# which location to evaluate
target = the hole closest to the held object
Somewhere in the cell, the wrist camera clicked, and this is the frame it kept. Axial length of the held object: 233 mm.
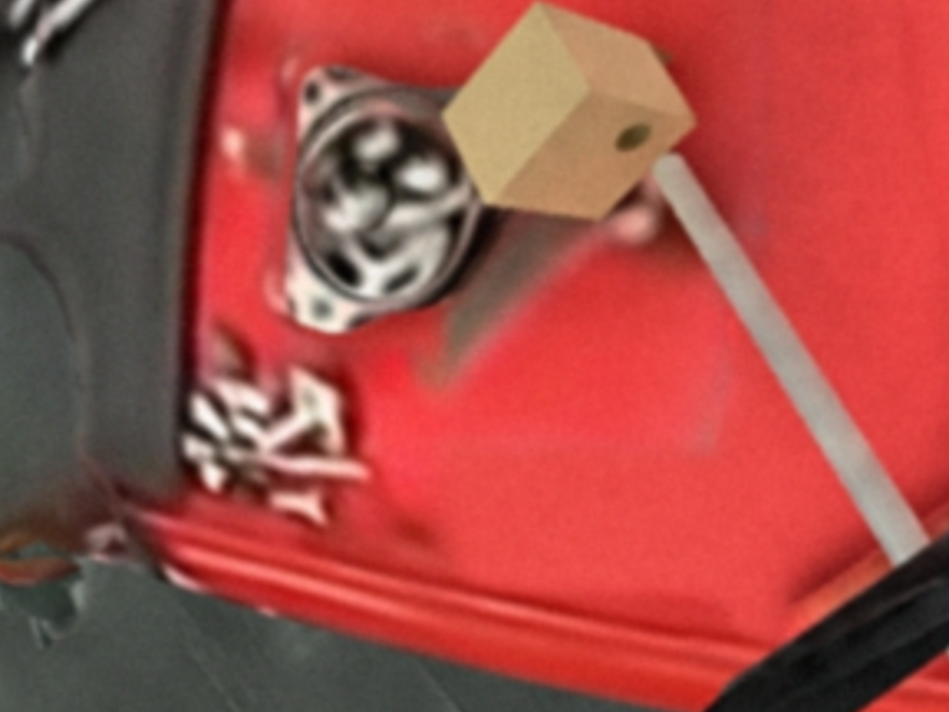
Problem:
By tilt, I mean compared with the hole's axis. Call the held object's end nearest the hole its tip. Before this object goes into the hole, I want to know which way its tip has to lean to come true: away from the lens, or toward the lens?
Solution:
Toward the lens
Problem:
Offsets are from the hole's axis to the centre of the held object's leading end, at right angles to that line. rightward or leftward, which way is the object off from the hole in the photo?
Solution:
rightward
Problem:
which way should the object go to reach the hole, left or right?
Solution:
left
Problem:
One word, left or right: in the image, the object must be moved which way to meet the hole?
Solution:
left
